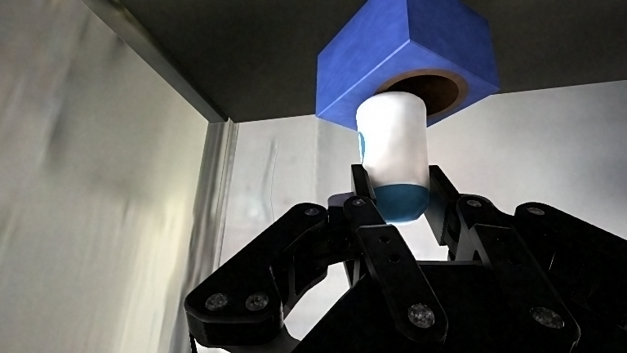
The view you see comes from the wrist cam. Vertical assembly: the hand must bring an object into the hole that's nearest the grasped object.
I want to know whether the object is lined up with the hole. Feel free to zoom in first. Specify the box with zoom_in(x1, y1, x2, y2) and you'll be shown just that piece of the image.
zoom_in(270, 60, 510, 300)
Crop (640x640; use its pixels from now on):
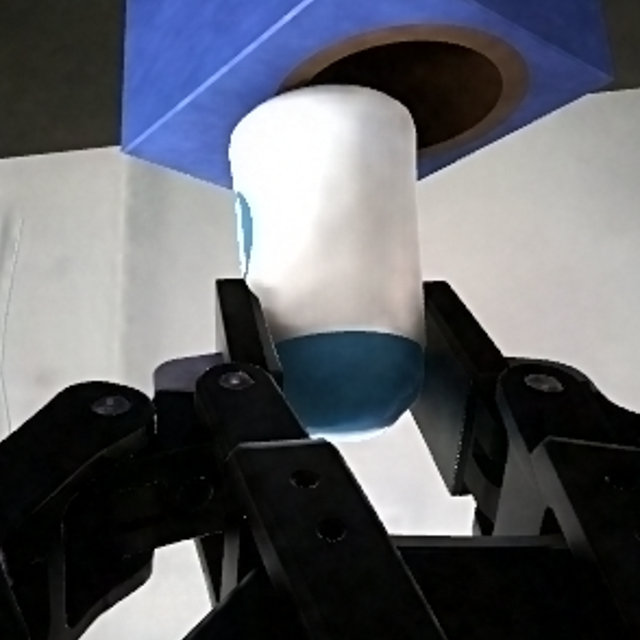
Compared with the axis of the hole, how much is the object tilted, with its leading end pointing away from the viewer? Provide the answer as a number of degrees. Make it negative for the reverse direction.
-1
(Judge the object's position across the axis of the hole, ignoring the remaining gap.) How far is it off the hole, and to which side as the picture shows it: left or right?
14.1 mm to the left
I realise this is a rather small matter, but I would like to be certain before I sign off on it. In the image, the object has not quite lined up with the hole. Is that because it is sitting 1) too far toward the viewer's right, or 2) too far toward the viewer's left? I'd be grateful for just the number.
2
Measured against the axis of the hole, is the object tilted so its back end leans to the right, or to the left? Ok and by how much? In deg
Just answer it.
1° right
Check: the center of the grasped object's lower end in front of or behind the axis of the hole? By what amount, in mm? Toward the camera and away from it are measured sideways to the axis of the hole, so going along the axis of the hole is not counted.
2.8 mm behind
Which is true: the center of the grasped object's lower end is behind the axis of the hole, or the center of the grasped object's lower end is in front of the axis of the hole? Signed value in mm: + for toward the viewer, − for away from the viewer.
-2.8
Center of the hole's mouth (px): [395, 103]
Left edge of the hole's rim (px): [295, 115]
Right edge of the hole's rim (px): [502, 90]
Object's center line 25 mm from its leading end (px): [328, 248]
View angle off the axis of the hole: 57°
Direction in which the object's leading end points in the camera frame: [0.01, -0.94, 0.35]
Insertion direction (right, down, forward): [0.04, -0.93, 0.35]
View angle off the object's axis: 59°
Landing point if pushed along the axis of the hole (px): [319, 120]
